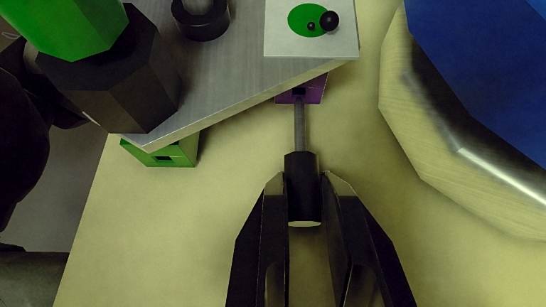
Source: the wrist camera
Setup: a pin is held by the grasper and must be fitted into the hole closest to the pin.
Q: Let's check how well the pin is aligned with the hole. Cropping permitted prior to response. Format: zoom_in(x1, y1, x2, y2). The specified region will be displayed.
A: zoom_in(240, 60, 340, 160)
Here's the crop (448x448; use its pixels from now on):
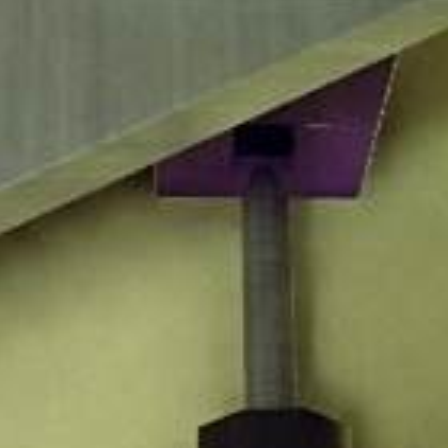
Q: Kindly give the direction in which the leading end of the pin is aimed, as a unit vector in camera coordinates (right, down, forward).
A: [0.01, -0.93, 0.38]
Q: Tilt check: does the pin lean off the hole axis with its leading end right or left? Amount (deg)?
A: 0.8° left
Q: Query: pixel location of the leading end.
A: x=263, y=169
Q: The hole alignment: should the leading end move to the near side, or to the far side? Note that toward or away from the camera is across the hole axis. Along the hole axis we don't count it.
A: Near side
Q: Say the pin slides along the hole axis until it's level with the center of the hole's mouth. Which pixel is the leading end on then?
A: x=263, y=156
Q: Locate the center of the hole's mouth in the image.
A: x=264, y=145
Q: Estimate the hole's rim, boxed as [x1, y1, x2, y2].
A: [232, 127, 297, 162]
